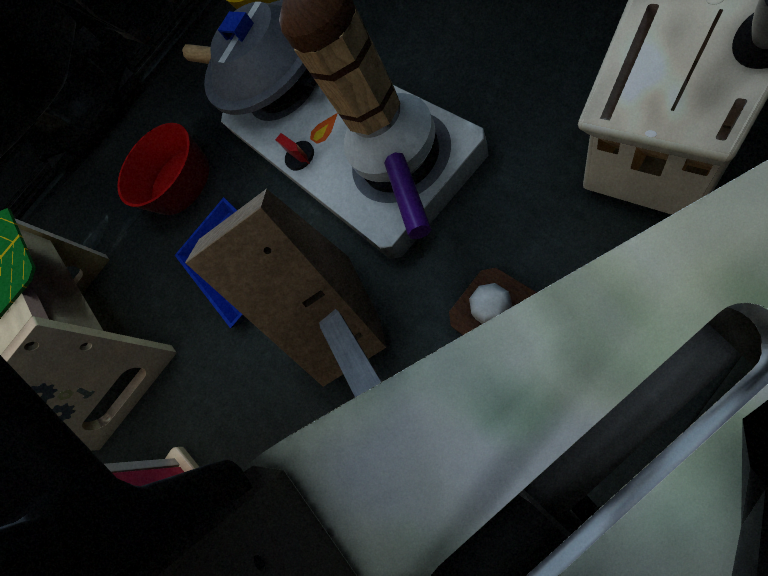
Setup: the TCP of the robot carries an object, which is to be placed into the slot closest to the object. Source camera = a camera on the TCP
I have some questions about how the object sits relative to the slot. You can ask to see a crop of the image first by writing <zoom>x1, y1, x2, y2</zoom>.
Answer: <zoom>250, 210, 430, 390</zoom>
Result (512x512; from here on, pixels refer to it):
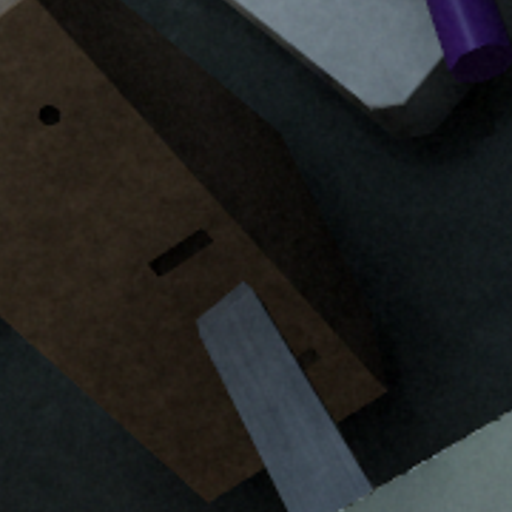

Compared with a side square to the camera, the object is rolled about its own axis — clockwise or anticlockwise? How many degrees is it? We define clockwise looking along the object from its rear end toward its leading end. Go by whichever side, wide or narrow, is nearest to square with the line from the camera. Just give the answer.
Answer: anticlockwise, 14°

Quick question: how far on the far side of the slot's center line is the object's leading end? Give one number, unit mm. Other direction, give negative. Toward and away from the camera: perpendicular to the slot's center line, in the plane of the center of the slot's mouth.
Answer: -12.8

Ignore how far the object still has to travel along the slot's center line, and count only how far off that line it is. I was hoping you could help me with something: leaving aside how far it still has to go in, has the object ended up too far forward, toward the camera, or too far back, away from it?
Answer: forward

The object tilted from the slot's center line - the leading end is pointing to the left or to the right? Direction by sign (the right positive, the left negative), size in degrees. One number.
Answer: -14

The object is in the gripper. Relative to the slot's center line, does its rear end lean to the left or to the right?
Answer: right
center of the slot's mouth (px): (180, 253)
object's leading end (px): (221, 301)
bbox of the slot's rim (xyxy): [146, 227, 214, 277]
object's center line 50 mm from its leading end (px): (306, 455)
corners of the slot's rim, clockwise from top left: (146, 264), (201, 227), (214, 241), (159, 277)
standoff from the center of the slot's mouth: 40.1 mm
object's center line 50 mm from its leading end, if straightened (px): (232, 471)
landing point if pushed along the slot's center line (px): (215, 204)
